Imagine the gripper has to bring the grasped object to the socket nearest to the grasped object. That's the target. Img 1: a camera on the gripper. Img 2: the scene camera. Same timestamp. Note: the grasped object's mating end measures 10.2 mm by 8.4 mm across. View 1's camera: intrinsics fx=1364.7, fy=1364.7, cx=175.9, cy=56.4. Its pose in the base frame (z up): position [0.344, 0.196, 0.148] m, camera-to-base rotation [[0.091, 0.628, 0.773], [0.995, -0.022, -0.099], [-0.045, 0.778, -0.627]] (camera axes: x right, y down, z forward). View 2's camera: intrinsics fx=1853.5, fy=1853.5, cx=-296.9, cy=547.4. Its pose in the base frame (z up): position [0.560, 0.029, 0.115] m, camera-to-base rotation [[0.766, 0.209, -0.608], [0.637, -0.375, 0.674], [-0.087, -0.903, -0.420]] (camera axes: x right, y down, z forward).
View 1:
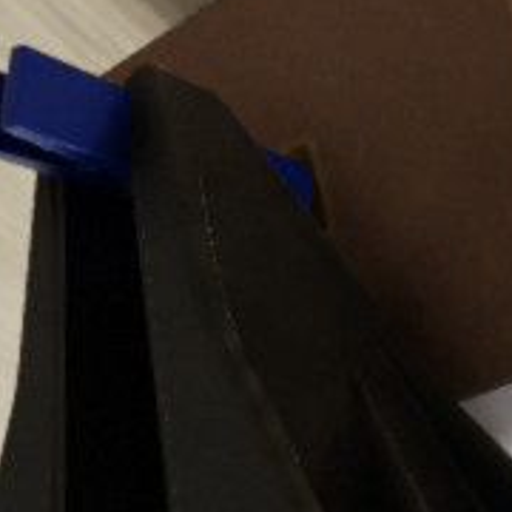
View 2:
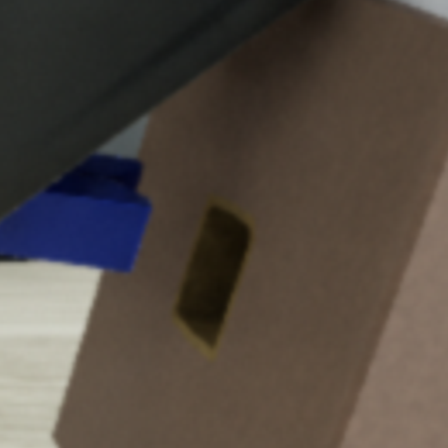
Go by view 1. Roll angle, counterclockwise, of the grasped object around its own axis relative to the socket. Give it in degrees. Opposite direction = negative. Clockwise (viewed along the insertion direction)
-18

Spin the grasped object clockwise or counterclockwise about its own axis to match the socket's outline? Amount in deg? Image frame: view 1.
counterclockwise, 18 deg

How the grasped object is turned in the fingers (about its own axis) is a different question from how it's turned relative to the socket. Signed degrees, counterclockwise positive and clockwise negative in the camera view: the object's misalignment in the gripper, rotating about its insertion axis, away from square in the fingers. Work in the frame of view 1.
-15°

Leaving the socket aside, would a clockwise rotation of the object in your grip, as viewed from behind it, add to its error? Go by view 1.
Yes

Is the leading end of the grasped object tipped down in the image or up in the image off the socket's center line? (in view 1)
down

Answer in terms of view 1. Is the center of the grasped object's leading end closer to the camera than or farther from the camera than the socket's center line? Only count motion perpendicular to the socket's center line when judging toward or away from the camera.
closer

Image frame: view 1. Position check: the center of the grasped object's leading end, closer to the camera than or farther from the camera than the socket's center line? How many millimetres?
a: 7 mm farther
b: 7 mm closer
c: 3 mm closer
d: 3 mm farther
b
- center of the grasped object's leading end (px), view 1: (279, 204)
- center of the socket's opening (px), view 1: (275, 210)
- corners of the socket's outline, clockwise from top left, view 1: (223, 186), (306, 141), (330, 235), (243, 278)
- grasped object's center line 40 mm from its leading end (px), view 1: (17, 106)
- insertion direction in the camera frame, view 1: [0.70, 0.21, 0.68]
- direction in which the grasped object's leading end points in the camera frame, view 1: [0.66, 0.30, 0.69]
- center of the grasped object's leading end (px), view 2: (138, 217)
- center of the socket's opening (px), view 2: (212, 273)
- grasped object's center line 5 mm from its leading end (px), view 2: (88, 209)
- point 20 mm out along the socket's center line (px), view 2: (13, 232)
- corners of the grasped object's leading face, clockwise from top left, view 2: (145, 159), (153, 207), (131, 275), (124, 226)
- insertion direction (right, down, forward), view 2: [0.98, 0.18, 0.10]
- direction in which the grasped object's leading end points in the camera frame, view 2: [0.99, 0.15, 0.01]
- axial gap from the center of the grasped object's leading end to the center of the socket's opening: 7 mm
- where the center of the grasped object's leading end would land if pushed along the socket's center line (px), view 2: (204, 231)
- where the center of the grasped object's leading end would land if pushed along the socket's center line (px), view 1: (317, 212)

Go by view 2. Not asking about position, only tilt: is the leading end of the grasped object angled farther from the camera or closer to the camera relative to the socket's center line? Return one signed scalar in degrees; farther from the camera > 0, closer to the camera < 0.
-5

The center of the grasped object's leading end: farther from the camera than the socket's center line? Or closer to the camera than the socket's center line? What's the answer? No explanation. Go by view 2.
farther

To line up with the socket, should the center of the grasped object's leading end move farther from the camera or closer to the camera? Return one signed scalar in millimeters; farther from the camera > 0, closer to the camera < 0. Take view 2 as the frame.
-5
